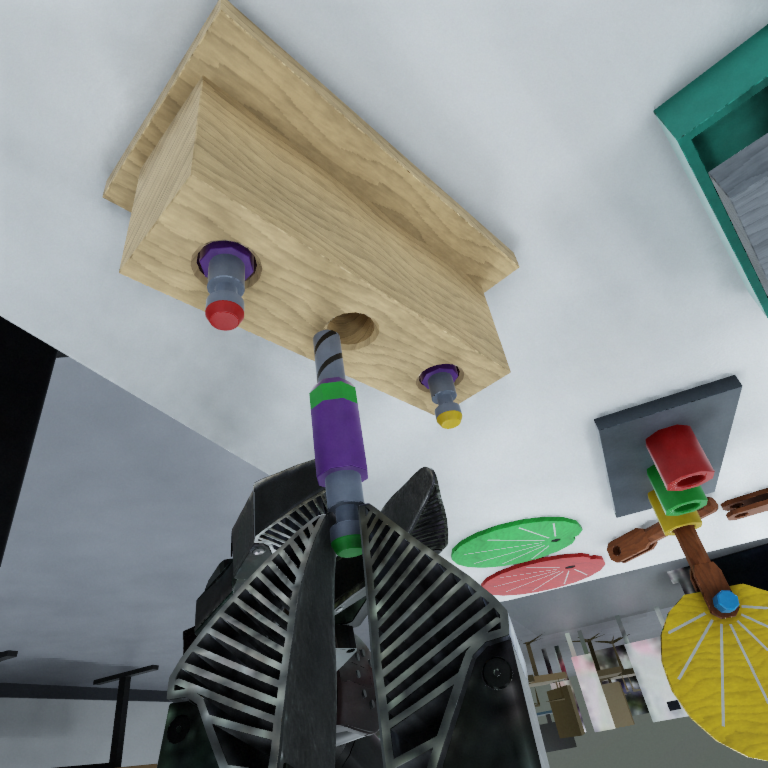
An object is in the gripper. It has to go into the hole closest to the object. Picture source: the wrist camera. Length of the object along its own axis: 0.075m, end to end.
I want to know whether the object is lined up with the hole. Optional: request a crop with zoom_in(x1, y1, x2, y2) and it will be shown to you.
zoom_in(230, 250, 420, 440)
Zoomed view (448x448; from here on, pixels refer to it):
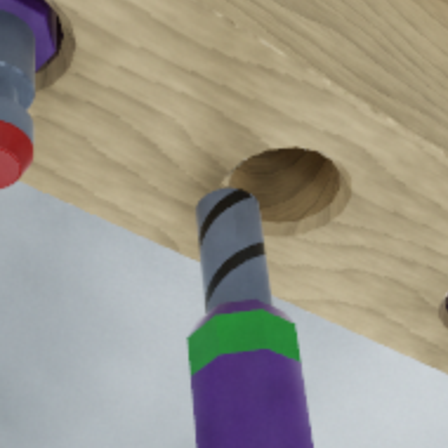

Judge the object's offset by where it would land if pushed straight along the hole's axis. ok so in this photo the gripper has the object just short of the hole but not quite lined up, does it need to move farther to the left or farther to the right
farther to the right

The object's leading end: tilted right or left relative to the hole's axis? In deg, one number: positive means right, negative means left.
-0.8

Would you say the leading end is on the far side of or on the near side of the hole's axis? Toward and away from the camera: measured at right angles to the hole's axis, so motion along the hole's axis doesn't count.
Near side

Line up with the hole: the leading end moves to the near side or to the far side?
Far side

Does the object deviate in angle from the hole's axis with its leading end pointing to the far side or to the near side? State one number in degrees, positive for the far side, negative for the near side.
+0.2
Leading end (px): (225, 193)
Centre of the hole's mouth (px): (285, 193)
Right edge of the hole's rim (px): (348, 186)
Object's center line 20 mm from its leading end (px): (238, 306)
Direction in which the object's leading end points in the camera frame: [-0.15, -0.81, 0.57]
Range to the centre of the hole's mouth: 18.4 cm
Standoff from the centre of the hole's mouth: 1.5 mm
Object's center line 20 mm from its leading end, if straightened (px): (236, 306)
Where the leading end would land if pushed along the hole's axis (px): (224, 185)
